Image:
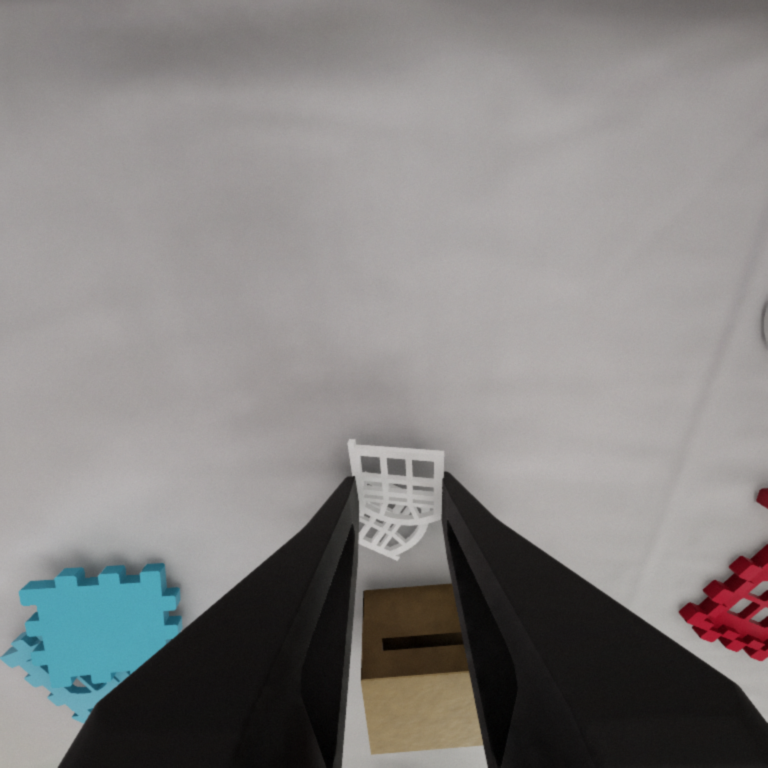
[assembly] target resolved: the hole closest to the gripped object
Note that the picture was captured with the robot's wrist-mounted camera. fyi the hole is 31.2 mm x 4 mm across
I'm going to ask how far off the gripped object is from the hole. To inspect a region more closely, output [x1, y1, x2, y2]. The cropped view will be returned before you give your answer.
[200, 400, 530, 730]
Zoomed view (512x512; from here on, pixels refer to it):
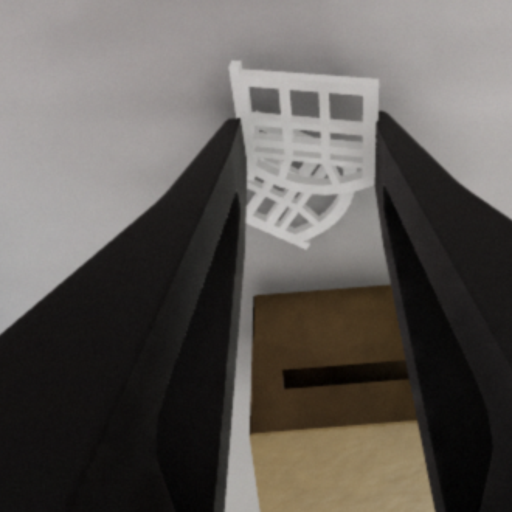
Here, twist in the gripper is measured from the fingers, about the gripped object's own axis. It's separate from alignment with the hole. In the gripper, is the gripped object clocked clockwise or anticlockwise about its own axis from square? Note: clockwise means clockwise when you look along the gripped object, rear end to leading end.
clockwise
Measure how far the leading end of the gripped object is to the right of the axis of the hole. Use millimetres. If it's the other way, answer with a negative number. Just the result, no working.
-7.3
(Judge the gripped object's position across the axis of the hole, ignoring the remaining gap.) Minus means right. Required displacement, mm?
-7.3 mm
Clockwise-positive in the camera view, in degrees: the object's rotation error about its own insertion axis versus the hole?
13°
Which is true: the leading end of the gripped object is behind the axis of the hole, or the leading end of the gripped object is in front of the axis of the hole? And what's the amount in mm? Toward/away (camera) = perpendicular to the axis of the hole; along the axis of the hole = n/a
13.3 mm behind
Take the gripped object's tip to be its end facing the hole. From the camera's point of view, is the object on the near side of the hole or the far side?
The far side.
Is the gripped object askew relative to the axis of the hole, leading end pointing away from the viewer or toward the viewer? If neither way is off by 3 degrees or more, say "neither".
away
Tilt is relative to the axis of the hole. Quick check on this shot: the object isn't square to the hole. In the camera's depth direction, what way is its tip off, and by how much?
Away from the camera, 8°
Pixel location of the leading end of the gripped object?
(310, 190)
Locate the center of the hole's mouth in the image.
(351, 373)
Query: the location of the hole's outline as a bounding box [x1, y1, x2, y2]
[282, 359, 422, 389]
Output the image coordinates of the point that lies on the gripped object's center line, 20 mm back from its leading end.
(305, 124)
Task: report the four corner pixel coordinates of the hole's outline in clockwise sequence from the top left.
(282, 369), (417, 359), (422, 378), (283, 389)
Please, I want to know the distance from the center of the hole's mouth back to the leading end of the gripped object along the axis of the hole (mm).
40.3
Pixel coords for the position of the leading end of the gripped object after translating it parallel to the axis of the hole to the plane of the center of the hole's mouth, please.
(317, 317)
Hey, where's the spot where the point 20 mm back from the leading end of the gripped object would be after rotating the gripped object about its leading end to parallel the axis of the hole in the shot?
(305, 115)
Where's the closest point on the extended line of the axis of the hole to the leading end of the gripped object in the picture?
(347, 238)
